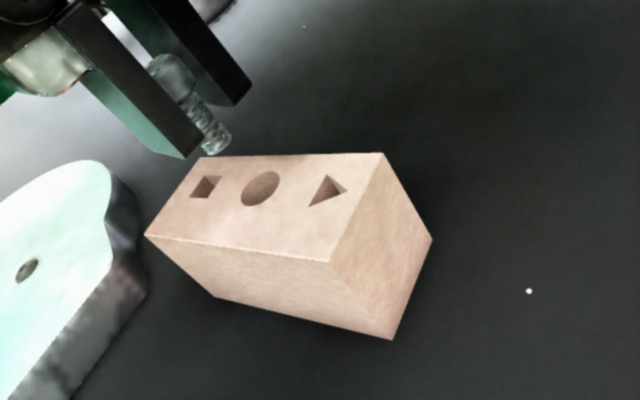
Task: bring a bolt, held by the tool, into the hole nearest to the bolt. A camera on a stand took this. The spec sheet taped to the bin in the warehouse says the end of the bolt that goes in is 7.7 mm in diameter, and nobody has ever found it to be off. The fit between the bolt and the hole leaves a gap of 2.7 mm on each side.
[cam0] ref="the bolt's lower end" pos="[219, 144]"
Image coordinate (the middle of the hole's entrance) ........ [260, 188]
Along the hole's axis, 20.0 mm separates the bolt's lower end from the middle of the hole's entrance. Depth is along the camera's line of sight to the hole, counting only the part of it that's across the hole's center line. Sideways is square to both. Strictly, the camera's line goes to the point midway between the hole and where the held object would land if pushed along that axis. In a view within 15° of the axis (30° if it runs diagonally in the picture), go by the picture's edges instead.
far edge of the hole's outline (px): [252, 179]
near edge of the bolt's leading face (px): [223, 149]
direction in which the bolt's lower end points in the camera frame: [0.49, 0.65, 0.59]
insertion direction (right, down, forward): [0.47, 0.64, 0.61]
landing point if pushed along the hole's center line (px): [261, 194]
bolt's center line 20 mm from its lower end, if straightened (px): [168, 83]
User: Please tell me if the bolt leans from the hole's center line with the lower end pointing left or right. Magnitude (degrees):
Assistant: right, 0.2 deg
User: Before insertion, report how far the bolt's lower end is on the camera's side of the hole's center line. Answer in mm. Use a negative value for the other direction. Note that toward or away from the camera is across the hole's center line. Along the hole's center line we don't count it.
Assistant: 2.9
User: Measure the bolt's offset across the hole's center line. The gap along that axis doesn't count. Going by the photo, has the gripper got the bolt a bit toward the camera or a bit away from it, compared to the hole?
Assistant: A bit toward the camera, 2.9 mm.
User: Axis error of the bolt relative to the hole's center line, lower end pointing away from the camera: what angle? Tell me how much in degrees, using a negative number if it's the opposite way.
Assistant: -1.6
